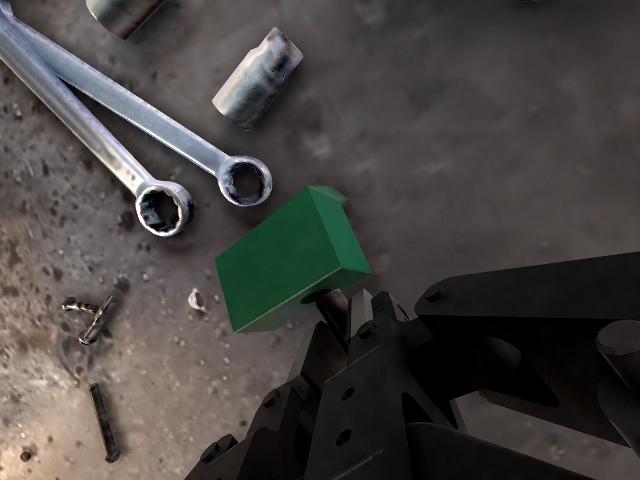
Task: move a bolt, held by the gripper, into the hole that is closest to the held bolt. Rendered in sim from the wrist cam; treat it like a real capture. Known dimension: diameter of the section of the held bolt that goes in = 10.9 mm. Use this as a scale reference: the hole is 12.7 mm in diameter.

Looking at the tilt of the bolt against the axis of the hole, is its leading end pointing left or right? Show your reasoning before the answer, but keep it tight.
Leading end at (327, 297)
10 mm back along its center line: (342, 319)
If it were straight, that would be at (337, 322)
The difference has a component of 5.8 px right
At about 2.76 px/mm, that's 5.8 / 2.76 = 2.1 mm
Its back end leans asin(2.1 / 10) = 12° that way, so its leading end points left
Answer: Left

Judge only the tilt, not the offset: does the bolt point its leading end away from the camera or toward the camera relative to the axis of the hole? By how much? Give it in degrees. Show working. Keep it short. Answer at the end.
If it were straight, the bolt would be seen about 75° from end-on
It's seen about 73° from end-on
Its back end leans 75 - 73 = 2° toward the camera, so its leading end points away from the camera
Answer: Away, 2°

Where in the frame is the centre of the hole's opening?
(316, 296)

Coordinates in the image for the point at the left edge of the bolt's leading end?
(315, 305)

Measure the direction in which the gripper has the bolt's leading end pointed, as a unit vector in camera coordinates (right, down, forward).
[-0.53, -0.73, 0.43]

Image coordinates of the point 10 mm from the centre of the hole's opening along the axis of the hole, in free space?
(325, 321)

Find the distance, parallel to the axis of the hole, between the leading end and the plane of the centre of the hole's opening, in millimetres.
1.9 mm

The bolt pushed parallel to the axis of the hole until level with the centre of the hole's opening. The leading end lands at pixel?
(325, 292)

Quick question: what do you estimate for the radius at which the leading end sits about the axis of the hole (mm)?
3.9 mm
